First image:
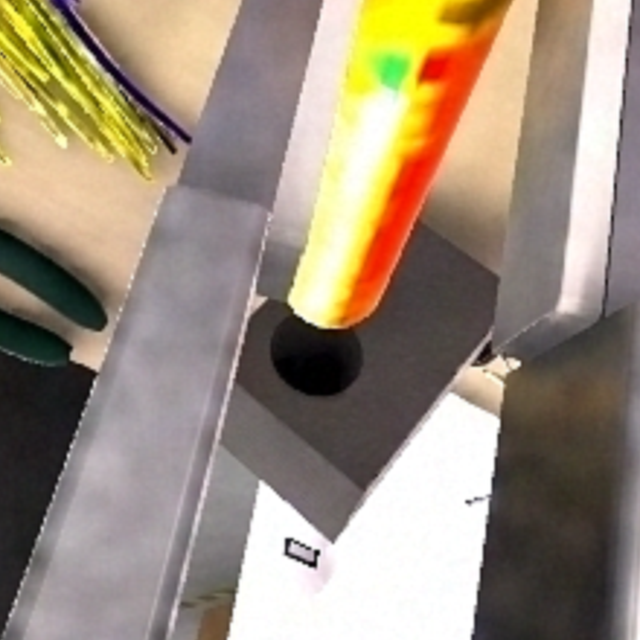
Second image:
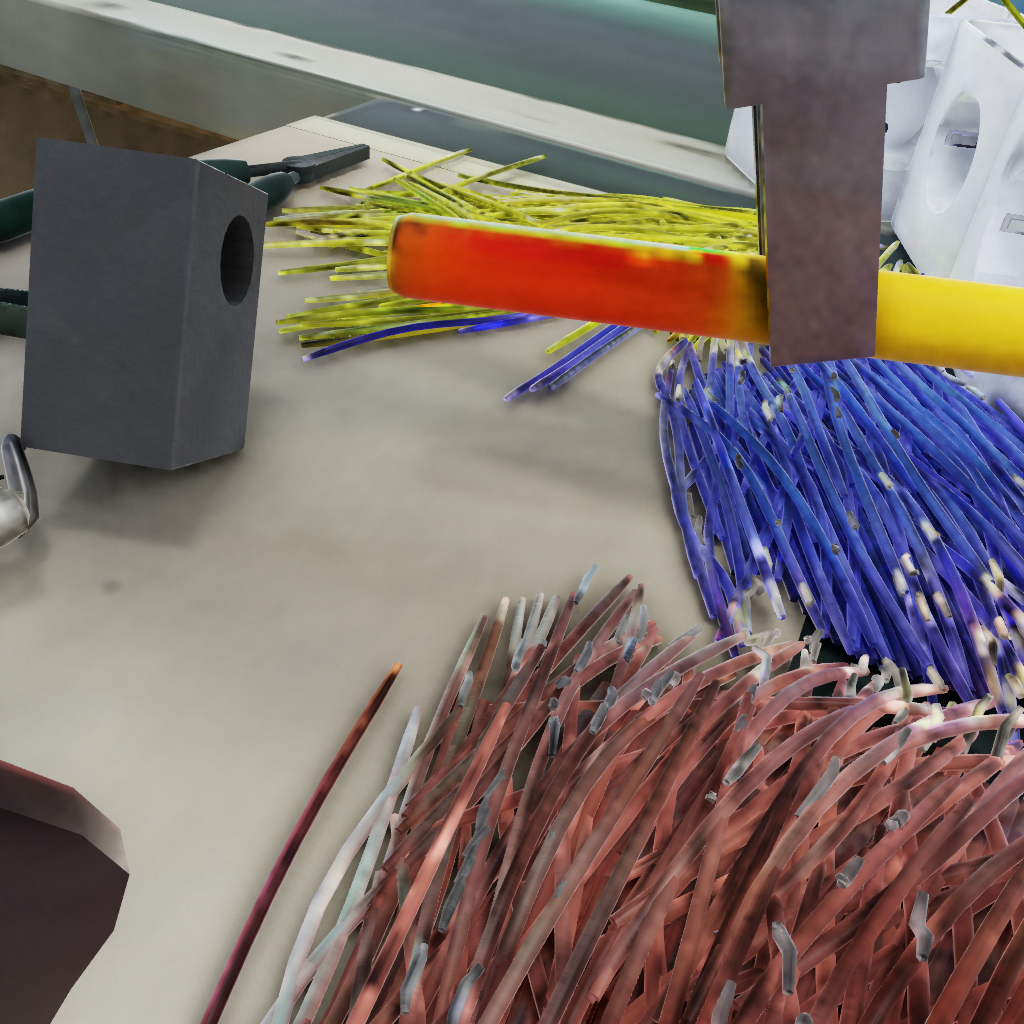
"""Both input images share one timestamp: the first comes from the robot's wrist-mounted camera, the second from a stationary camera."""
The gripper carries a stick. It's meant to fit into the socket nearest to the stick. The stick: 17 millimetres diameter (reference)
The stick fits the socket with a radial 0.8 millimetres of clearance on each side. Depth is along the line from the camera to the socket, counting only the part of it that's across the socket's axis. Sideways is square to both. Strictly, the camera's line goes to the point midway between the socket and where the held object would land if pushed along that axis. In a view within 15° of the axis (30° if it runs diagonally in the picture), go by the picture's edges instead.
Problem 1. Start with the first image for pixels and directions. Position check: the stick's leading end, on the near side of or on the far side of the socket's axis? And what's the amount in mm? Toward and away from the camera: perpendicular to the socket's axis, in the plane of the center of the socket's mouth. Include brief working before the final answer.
The first image: leading end at [328, 287], socket at [316, 351]
The second image: leading end at [395, 254], socket at [237, 261]
Let g be the gap along the axis, d the offset away from the first image's camera, and s the offset to the right in the first image
s ≈ -1.9 mm
In the first image it looks 10.6 mm out along the axis: 0.47 g + 0.88 d + 0.01 s = 10.6
In the second image it looks 30.8 mm out along the axis: 0.93 g + 0.11 d - 0.34 s = 30.8
Solving: g = 33.1 mm, d = -5.6 mm
So: near side, 5.6 mm
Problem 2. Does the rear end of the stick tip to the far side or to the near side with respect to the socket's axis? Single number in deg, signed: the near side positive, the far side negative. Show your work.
Leading end at [328, 287]
50 mm back along its center line: [396, 92]
If it were straight, that would be at [397, 87]
The difference has a component of 5.0 px to the near side
At about 5.69 px/mm, that's 5.0 / 5.69 = 0.9 mm
Its rear end leans asin(0.9 / 50) = 1° that way, so its leading end points to the far side
So: 1
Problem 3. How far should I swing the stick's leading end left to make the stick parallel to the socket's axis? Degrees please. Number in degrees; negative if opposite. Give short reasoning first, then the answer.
Leading end at [328, 287]
50 mm back along its center line: [396, 92]
If it were straight, that would be at [397, 87]
The difference has a component of 0.3 px right
At about 8.01 px/mm, that's 0.3 / 8.01 = 0.0 mm
Its rear end leans asin(0.0 / 50) = 0° that way
So: 0
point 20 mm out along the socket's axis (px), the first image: [334, 301]
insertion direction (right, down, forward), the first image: [-0.10, 0.63, 0.77]
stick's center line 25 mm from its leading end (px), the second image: [515, 269]
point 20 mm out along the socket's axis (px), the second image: [331, 274]
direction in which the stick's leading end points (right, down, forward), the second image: [-0.99, -0.14, 0.07]
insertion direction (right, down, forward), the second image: [-0.99, -0.16, 0.06]
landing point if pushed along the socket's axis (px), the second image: [240, 231]
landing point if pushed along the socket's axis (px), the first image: [298, 373]
